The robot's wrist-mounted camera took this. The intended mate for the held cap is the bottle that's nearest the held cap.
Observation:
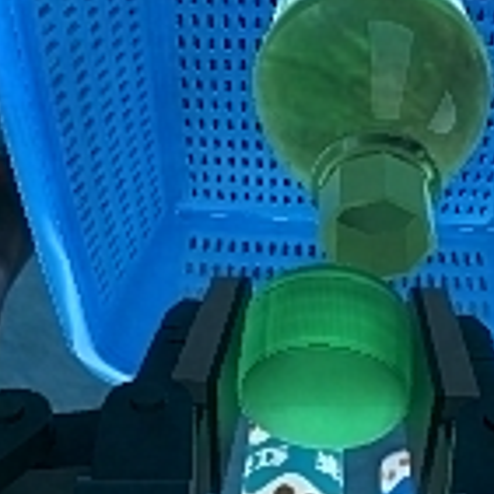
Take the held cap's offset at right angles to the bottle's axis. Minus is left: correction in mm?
9 mm

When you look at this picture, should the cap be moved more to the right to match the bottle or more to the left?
right

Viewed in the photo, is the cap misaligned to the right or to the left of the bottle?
Left

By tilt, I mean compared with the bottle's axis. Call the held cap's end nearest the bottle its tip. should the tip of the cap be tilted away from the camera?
no

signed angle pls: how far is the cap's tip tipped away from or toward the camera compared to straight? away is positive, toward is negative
+4°
